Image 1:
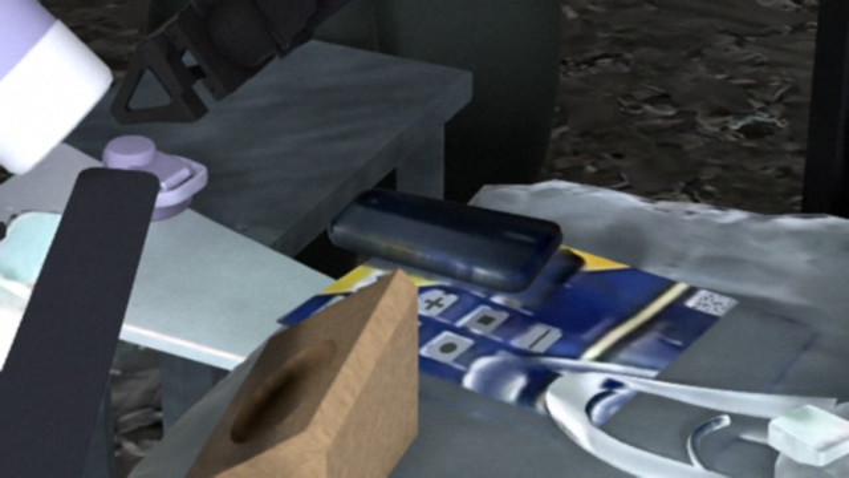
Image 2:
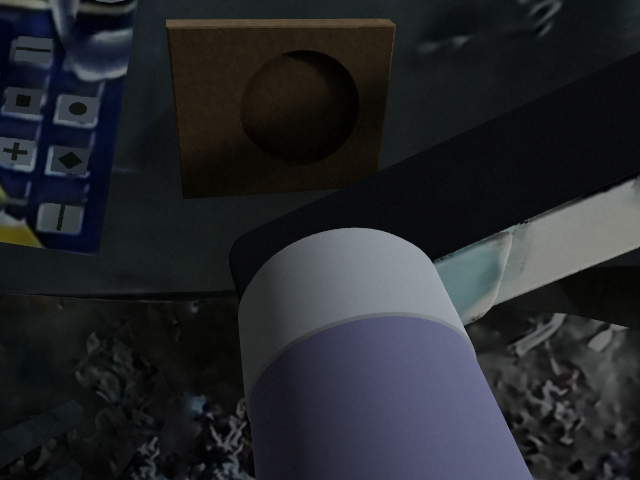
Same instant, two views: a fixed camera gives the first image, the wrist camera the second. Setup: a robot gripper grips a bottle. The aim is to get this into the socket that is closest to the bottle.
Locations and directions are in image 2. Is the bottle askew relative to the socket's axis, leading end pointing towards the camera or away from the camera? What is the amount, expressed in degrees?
towards, 5°
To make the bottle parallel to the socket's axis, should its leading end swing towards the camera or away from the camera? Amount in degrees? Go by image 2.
away, 5°
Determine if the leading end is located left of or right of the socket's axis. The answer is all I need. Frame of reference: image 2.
left
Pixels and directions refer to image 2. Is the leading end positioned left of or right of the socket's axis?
left
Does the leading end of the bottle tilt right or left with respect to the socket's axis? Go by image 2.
right
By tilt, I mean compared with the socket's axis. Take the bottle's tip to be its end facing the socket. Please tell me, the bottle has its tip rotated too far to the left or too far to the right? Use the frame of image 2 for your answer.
Too far to the right.
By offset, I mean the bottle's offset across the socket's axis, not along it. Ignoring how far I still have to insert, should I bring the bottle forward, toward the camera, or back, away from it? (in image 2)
I should bring it back.
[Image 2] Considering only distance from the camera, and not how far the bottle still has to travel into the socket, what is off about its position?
It is too close to the camera
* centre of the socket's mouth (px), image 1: (283, 391)
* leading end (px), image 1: (68, 128)
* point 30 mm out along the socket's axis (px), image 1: (242, 348)
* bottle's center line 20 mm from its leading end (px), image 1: (38, 99)
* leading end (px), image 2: (337, 297)
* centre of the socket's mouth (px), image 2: (300, 111)
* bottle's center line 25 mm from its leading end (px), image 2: (353, 354)
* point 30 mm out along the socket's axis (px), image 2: (311, 132)
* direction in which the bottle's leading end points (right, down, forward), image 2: [-0.18, -0.65, 0.74]
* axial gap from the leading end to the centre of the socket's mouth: 164.9 mm
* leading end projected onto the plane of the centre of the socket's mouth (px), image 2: (269, 112)
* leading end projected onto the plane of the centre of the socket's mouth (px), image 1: (297, 366)
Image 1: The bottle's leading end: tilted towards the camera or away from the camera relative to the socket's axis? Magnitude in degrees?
towards, 5°
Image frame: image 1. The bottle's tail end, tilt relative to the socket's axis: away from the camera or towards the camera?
away
